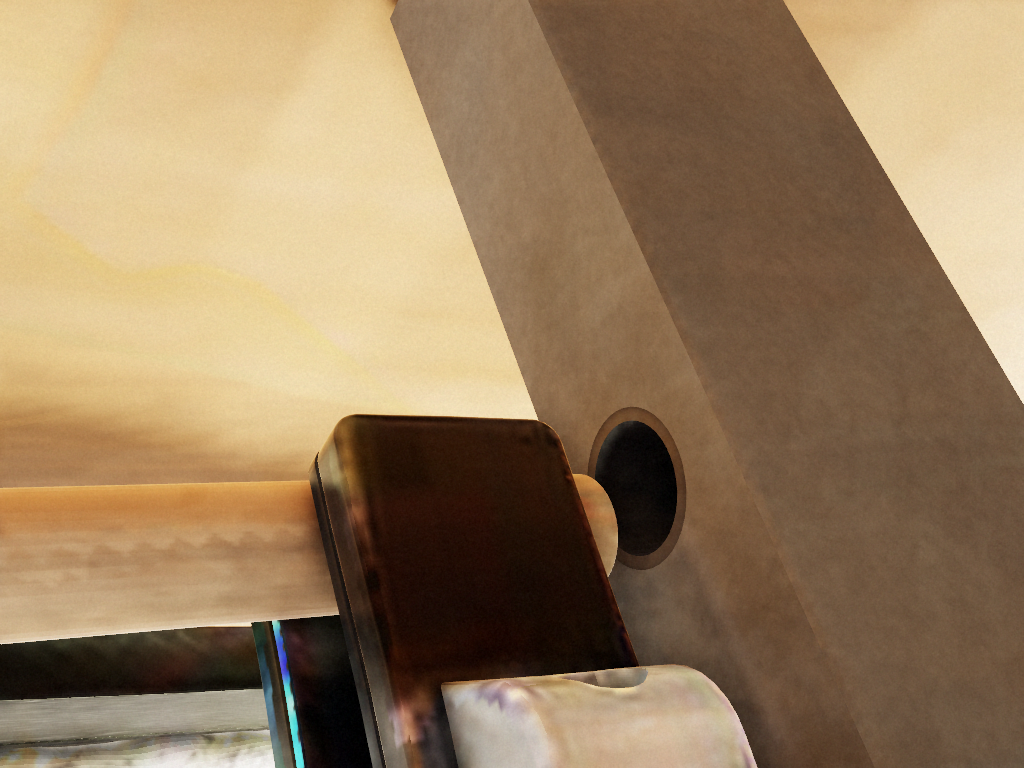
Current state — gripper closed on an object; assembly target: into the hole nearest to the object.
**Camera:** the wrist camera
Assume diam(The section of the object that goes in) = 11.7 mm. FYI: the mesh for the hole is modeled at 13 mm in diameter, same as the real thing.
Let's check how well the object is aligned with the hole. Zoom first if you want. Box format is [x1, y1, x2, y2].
[140, 138, 770, 768]
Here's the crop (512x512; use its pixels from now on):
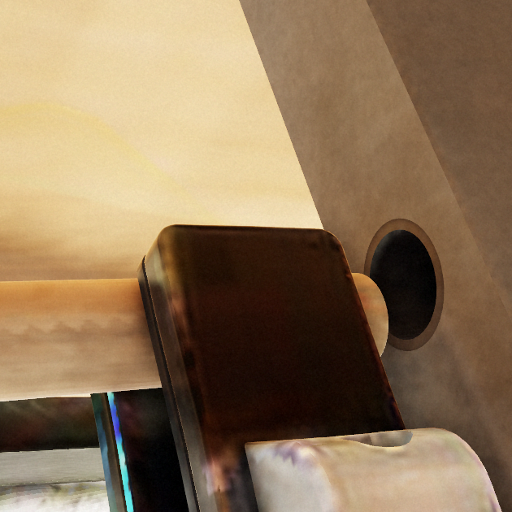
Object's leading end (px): x=362, y=321
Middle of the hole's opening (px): x=401, y=284
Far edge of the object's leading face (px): x=336, y=322
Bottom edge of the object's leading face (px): x=365, y=369
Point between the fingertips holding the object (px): x=206, y=289
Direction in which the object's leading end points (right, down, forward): [0.85, 0.02, 0.53]
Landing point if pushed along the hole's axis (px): x=380, y=319
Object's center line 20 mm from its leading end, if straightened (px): x=214, y=334
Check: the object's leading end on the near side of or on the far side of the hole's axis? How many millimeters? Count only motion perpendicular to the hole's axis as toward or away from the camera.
5 mm to the far side
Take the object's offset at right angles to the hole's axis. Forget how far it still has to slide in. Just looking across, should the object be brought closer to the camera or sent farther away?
closer
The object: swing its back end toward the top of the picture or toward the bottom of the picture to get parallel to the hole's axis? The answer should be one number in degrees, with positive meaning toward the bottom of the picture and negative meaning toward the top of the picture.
2
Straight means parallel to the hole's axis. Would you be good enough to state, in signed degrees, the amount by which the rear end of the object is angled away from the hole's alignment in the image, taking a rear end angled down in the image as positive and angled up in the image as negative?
-2°
